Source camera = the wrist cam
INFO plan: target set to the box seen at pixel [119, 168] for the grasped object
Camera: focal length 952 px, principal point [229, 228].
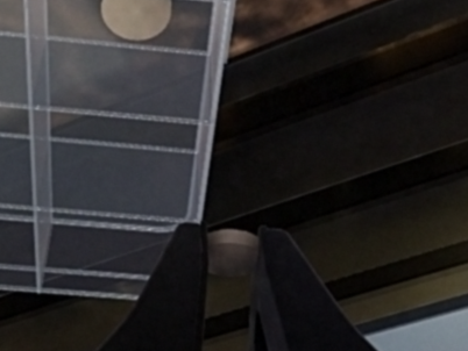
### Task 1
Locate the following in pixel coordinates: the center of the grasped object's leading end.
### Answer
[230, 240]
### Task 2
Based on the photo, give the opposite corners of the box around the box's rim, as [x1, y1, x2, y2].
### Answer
[32, 109, 209, 220]
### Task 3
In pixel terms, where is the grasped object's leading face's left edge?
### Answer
[194, 238]
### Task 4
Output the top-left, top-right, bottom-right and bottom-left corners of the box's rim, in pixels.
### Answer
[32, 109], [209, 124], [196, 220], [37, 207]
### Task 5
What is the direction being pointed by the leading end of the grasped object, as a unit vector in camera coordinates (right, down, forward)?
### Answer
[0.02, -0.87, 0.49]
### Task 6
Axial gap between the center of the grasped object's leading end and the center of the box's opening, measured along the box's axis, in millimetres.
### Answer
15.7 mm
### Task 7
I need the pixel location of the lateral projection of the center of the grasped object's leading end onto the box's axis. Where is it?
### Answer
[112, 232]
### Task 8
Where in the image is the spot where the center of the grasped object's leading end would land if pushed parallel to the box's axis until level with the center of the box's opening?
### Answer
[230, 176]
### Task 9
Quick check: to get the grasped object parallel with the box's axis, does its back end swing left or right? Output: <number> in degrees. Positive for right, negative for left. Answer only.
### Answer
0.0
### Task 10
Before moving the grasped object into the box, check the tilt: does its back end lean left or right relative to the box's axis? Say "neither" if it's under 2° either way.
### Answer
neither
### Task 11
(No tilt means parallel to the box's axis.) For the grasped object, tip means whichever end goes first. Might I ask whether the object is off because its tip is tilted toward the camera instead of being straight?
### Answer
Yes
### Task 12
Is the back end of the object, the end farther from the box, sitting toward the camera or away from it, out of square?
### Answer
Away from it
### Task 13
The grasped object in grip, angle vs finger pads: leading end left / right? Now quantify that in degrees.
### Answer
0.9° left
